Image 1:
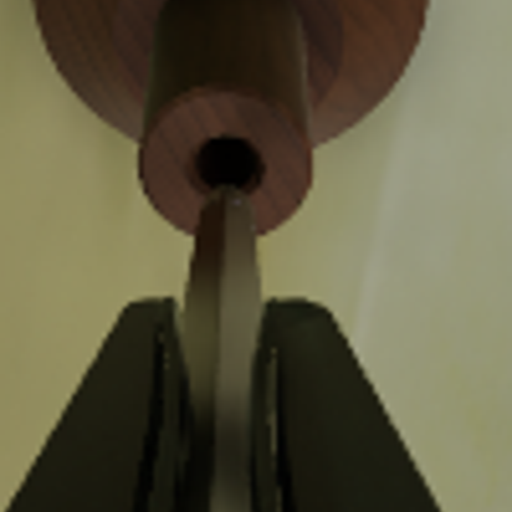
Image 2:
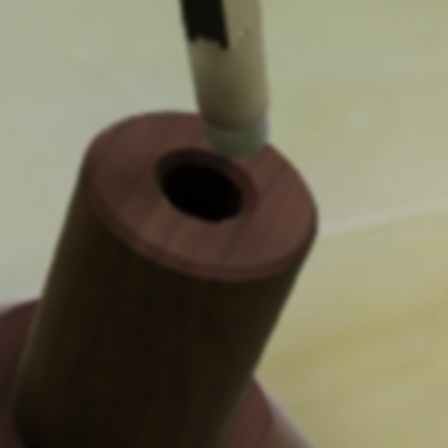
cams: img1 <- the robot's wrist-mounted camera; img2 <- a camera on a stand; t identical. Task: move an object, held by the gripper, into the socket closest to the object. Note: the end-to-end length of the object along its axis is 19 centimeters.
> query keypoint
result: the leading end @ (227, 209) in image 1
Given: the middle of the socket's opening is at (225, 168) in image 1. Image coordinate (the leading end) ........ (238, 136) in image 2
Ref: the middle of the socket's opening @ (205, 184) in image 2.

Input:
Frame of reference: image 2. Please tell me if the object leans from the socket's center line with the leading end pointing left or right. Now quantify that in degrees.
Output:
16° right
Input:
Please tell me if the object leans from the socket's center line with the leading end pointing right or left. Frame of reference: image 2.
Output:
Right
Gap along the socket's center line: 0.0056 m
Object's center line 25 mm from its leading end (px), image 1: (226, 234)
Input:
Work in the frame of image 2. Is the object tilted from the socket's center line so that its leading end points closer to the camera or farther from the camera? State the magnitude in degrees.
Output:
23° farther
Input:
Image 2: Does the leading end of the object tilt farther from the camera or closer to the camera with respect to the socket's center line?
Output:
Farther
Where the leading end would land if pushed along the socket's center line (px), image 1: (227, 185)
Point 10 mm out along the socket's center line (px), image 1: (224, 210)
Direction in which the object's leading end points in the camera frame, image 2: [0.01, 0.55, 0.83]
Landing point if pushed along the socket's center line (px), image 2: (223, 175)
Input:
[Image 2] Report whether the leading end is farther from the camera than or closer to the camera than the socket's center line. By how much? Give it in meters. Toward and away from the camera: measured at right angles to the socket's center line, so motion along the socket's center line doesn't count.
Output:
0.0025 m farther
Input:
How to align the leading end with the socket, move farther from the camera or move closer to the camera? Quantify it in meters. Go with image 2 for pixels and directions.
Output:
0.0025 m closer
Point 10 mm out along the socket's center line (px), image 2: (233, 112)
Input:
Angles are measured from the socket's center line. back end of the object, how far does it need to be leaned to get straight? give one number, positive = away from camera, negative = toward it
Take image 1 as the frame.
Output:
+28°
